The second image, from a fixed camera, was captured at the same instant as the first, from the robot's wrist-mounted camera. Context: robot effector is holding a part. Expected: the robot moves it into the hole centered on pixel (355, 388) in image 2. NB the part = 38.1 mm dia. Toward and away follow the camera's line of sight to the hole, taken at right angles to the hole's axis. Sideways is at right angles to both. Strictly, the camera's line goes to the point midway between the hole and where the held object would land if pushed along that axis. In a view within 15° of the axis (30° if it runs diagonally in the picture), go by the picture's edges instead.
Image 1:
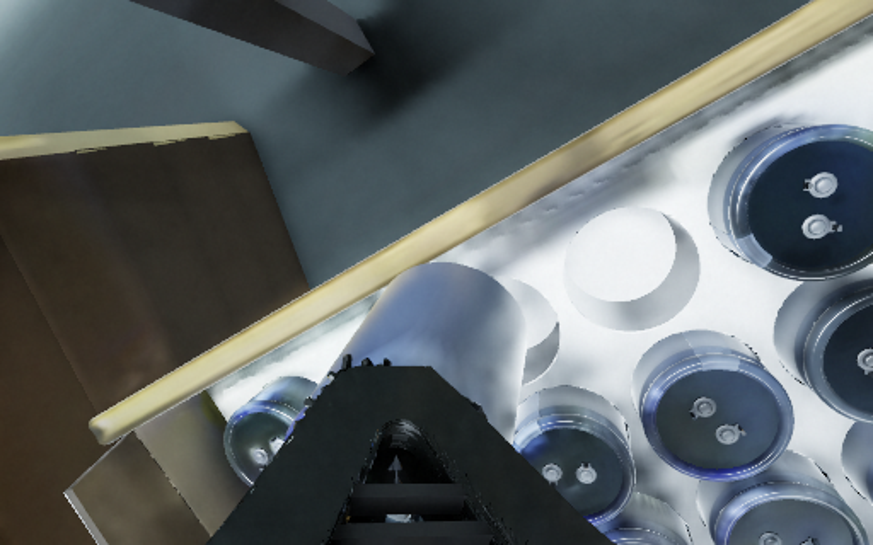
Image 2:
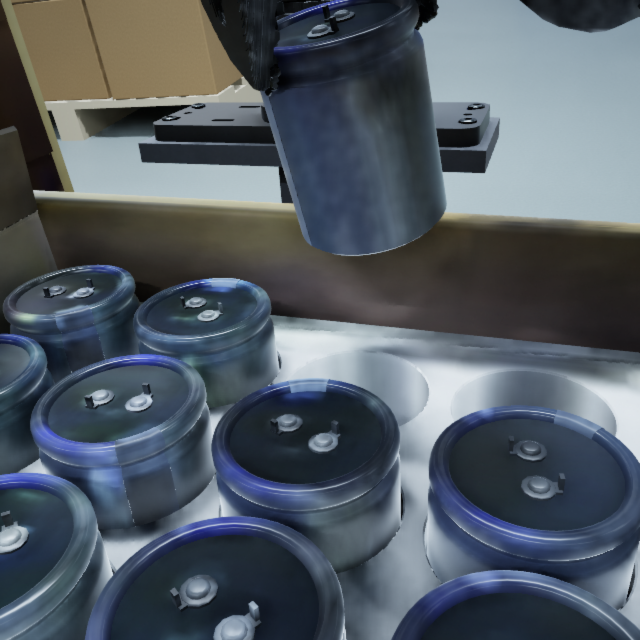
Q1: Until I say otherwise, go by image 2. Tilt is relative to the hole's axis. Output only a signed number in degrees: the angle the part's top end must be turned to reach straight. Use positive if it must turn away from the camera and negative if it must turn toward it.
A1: 8
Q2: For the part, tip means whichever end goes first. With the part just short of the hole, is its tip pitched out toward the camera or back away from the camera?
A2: Back away from the camera
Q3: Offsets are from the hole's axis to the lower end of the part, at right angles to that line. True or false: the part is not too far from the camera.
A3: False
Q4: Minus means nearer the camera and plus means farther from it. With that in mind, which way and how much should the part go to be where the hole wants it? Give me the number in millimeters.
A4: -16.8 mm
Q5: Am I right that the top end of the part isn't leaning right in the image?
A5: Yes
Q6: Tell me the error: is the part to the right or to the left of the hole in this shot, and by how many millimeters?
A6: To the right, 6.3 millimeters
